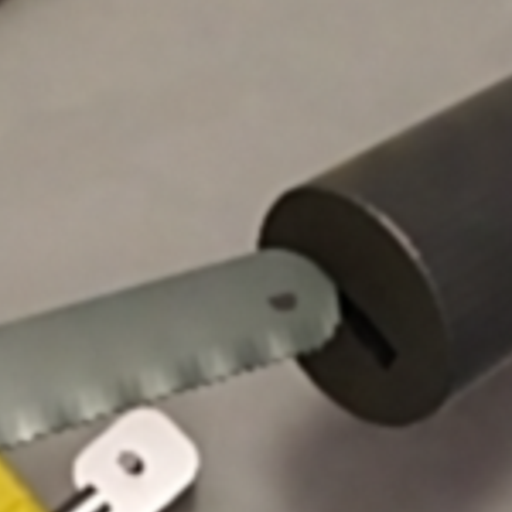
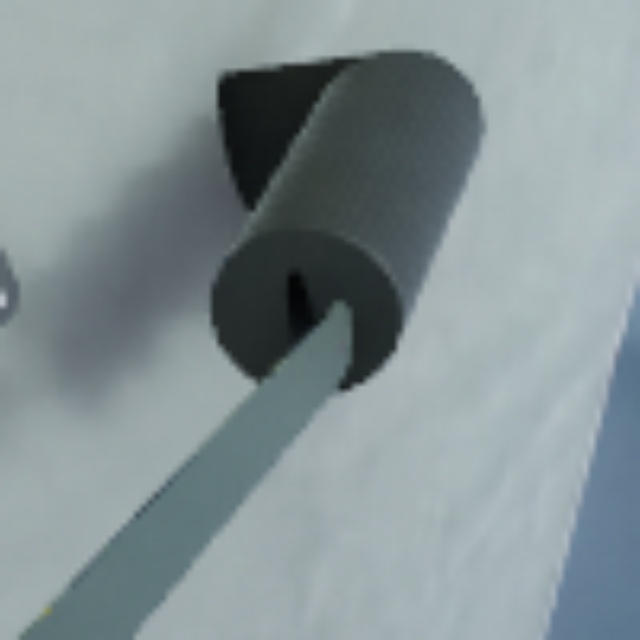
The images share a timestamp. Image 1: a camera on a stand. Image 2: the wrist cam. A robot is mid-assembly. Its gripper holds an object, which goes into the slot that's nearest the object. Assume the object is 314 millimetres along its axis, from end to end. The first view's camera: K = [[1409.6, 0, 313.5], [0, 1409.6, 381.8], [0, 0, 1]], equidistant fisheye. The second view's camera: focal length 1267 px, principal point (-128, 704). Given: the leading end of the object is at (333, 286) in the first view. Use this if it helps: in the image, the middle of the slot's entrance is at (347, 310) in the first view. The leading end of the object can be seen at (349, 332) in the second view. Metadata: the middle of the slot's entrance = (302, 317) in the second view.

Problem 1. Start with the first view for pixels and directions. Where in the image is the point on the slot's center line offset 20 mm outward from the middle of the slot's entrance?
(204, 399)

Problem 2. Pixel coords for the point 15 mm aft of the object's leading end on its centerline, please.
(198, 326)

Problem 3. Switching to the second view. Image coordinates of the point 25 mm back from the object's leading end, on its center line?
(292, 397)

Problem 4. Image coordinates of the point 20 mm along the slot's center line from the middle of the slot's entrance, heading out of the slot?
(262, 396)

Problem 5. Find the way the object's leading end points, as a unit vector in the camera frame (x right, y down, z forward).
[0.54, -0.53, 0.66]

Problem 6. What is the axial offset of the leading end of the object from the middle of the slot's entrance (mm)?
5.4

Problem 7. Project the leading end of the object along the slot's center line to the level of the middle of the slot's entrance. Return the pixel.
(359, 311)

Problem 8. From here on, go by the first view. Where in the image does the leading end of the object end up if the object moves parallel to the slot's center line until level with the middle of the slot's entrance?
(371, 264)

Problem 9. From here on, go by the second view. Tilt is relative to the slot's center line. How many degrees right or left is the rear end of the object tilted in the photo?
7° left.

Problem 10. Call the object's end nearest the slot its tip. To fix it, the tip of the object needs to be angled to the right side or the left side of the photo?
It needs to be angled to the left side.

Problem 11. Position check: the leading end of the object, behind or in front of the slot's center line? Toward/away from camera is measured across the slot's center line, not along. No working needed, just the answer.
In front

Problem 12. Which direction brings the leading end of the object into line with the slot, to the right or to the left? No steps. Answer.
Left

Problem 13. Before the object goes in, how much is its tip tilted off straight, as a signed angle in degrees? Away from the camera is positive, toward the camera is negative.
+12°

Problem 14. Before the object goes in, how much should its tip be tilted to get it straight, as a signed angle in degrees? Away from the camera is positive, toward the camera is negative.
-12°

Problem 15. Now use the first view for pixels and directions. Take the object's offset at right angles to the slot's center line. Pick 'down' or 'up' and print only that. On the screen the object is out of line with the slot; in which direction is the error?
up

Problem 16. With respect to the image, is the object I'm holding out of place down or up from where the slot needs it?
up

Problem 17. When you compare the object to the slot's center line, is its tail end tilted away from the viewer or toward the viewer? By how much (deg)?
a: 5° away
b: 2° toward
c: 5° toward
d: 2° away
a
